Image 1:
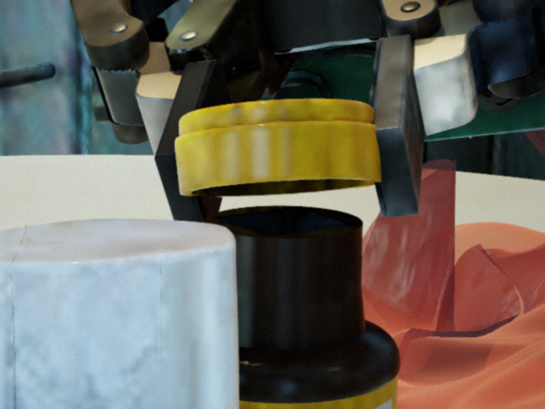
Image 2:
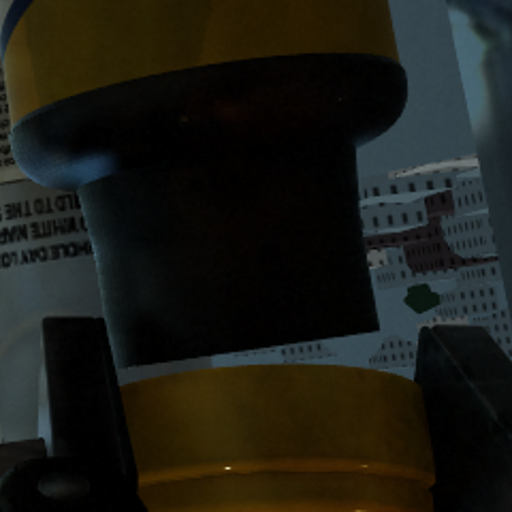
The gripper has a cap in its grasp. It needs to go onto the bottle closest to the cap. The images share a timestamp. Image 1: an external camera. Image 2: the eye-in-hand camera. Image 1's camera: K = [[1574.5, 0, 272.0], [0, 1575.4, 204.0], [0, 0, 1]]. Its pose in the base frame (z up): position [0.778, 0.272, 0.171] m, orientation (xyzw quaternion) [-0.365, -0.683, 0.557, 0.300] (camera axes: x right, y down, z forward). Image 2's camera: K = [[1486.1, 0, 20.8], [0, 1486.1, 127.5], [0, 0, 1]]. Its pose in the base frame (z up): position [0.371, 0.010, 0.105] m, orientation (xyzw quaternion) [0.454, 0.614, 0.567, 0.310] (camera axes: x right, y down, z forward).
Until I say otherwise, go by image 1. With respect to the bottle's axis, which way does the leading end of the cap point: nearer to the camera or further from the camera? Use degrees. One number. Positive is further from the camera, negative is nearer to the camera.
-15.2
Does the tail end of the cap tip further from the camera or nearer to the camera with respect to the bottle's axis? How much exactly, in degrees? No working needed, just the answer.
further, 15.2°
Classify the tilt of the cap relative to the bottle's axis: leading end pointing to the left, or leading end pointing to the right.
right
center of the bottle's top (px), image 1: (283,220)
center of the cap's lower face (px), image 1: (280,188)
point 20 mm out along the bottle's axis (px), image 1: (283,120)
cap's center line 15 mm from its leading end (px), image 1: (276,112)
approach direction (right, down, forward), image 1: [0.00, 0.98, 0.20]
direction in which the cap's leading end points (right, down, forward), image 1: [0.06, 1.00, -0.06]
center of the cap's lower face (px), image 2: (249,408)
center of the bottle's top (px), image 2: (244,351)
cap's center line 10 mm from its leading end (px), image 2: (256,495)
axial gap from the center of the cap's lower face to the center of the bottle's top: 6.5 mm
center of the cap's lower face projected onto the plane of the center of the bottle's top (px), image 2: (240,352)
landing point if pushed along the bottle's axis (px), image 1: (280,220)
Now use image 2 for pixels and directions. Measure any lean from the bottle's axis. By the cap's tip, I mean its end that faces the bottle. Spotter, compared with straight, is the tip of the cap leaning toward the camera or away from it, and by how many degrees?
Away from the camera, 15.1°
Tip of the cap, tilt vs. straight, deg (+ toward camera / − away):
-15.1°
